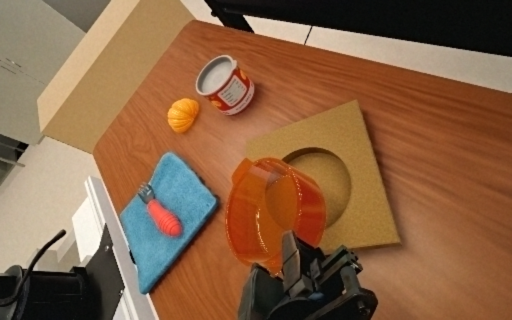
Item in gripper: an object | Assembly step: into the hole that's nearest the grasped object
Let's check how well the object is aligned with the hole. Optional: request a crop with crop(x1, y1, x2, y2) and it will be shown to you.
crop(160, 20, 460, 320)
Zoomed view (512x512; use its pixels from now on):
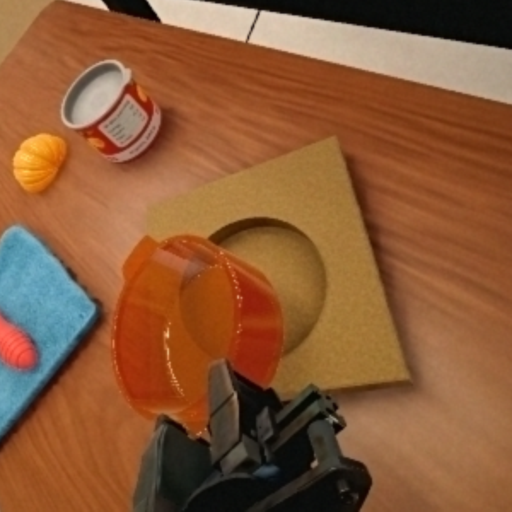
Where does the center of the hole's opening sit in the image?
(246, 287)
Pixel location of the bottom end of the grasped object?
(218, 334)
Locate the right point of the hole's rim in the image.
(325, 270)
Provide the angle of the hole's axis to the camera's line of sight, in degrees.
29°
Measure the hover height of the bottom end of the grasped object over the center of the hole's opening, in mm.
13 mm
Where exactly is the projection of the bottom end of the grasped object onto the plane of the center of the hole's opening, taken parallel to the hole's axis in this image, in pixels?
(229, 340)
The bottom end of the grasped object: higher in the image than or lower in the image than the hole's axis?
Lower
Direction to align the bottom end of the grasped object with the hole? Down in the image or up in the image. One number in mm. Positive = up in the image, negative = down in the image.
28
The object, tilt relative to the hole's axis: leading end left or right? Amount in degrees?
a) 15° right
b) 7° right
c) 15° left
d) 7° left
a
